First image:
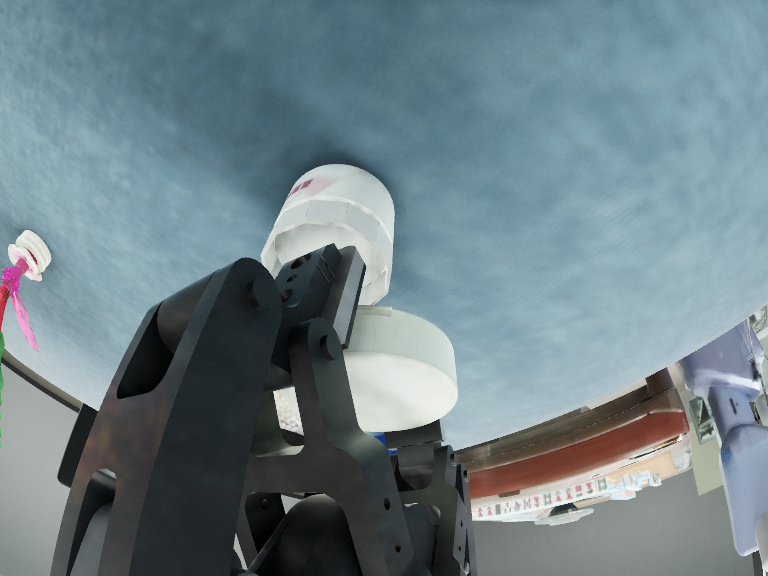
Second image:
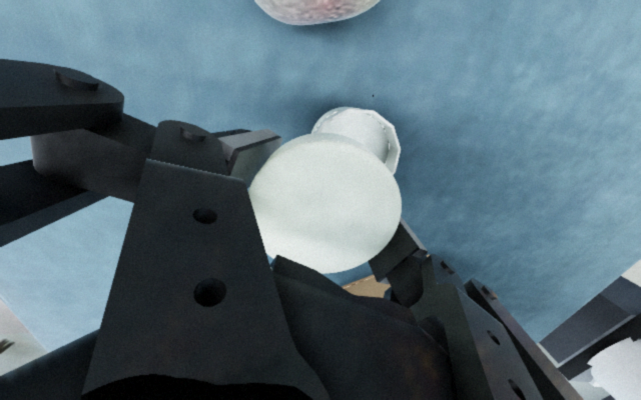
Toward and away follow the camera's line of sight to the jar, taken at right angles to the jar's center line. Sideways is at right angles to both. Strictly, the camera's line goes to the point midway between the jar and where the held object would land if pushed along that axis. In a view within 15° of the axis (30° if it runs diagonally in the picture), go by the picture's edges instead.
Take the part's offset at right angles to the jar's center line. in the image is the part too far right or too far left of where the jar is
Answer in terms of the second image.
too far left
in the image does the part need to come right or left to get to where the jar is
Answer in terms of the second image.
right
